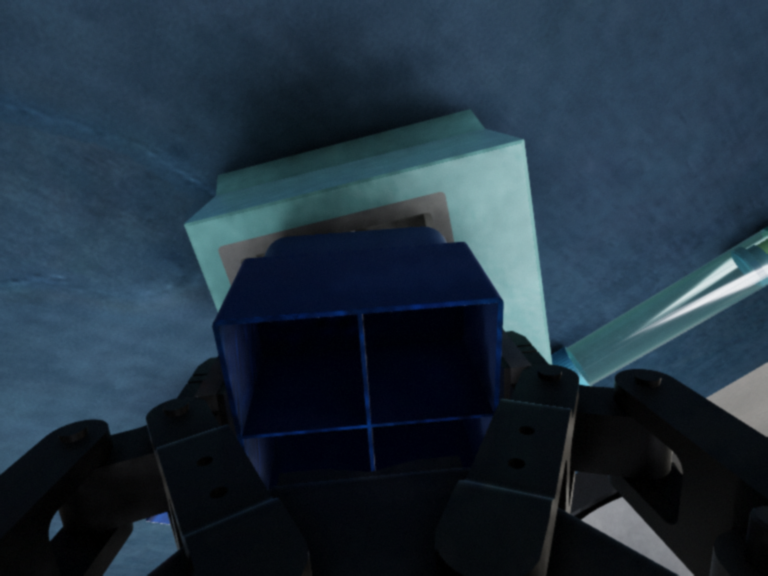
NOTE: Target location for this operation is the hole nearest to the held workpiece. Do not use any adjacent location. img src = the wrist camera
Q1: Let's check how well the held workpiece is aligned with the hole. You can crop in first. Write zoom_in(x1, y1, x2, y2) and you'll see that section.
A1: zoom_in(120, 130, 560, 570)
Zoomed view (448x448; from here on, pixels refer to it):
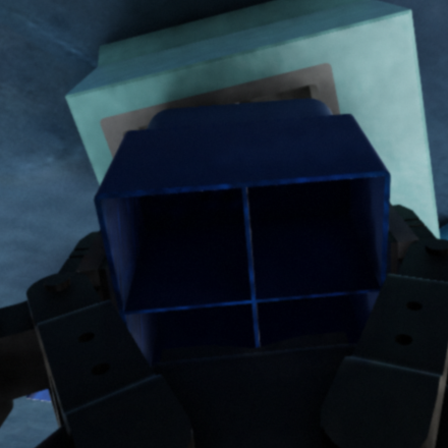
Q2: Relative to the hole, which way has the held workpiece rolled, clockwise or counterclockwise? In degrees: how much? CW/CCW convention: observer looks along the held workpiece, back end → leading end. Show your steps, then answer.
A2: Across its leading end, its midline runs from (157, 194) to (333, 179)
Matched to the hole, that would run from (160, 207) to (332, 166)
So it's rolled about 10° clockwise
So: clockwise, 10°
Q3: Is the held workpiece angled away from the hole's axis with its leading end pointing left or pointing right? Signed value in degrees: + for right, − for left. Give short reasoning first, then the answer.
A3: Leading end at (246, 187)
50 mm back along its center line: (252, 277)
If it were straight, that would be at (254, 267)
The difference has a component of 3.5 px left
At about 3.96 px/mm, that's 3.5 / 3.96 = 0.9 mm
Its back end leans asin(0.9 / 50) = 1° that way, so its leading end points right
So: 1
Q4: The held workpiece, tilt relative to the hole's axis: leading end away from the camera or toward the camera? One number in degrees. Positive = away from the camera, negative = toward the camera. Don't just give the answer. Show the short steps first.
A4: If it were straight, the held workpiece would be seen about 24° from end-on
It's seen about 27° from end-on
Its back end leans 27 - 24 = 3° away from the camera, so its leading end points toward the camera
So: -3
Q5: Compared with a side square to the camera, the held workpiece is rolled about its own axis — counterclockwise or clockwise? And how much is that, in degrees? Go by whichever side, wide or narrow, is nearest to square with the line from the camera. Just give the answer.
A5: counterclockwise, 1°
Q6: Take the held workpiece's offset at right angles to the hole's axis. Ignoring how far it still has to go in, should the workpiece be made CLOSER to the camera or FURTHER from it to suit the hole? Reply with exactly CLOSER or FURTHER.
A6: FURTHER
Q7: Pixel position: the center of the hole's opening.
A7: (243, 195)
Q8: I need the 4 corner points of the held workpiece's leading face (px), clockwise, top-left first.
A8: (143, 110), (333, 95), (334, 253), (169, 267)
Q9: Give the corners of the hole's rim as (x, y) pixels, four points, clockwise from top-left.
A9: (121, 131), (316, 83), (350, 251), (179, 294)
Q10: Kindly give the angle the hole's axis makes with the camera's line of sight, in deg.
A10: 25°
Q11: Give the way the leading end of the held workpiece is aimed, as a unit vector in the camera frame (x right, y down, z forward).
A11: [-0.07, -0.41, 0.91]
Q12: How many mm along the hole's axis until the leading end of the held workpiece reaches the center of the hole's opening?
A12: 4.3 mm
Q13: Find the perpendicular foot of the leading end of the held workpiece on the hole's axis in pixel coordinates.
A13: (243, 200)
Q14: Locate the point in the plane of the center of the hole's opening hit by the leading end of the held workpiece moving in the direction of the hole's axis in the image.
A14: (245, 182)
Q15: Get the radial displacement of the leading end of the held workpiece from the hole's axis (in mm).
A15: 5.2 mm
